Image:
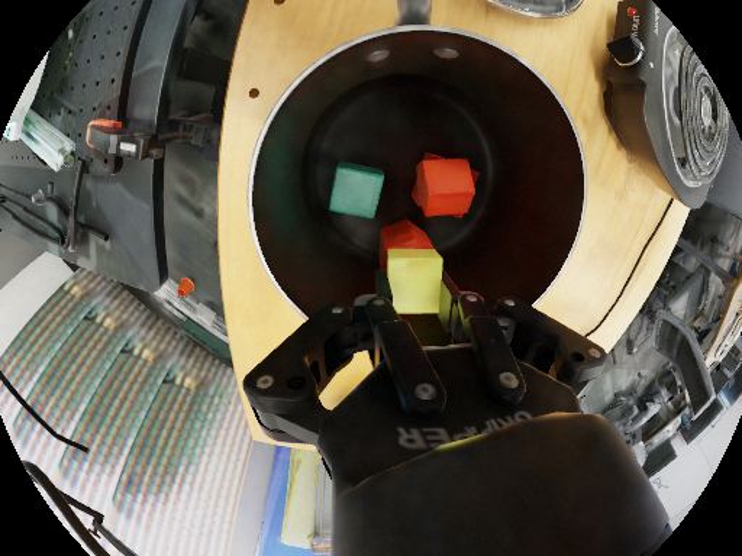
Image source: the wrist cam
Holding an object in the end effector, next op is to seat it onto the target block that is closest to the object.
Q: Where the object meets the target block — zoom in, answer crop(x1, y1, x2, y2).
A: crop(340, 200, 490, 350)
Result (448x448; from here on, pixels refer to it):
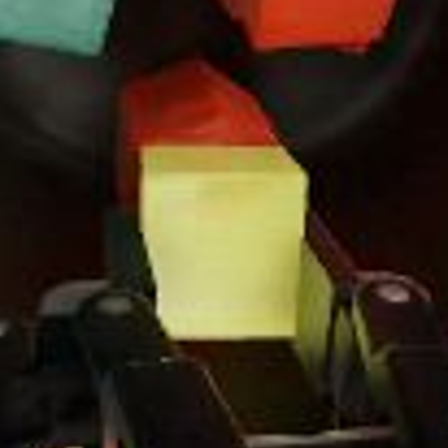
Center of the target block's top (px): (207, 198)
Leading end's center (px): (210, 218)
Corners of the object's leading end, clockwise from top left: (140, 144), (282, 145), (276, 288), (141, 288)
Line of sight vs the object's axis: 16 degrees
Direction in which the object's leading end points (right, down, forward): [0.06, -0.29, 0.96]
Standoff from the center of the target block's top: 13 mm
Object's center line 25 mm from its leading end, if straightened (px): (230, 285)
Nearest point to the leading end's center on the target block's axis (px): (216, 227)
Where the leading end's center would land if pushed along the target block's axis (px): (202, 189)
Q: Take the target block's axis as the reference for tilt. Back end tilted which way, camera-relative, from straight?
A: Toward the camera.
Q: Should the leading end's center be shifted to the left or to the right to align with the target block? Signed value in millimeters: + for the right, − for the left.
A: +1
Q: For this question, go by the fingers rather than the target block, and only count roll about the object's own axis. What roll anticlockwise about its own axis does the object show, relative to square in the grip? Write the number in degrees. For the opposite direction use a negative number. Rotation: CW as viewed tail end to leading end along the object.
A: +1
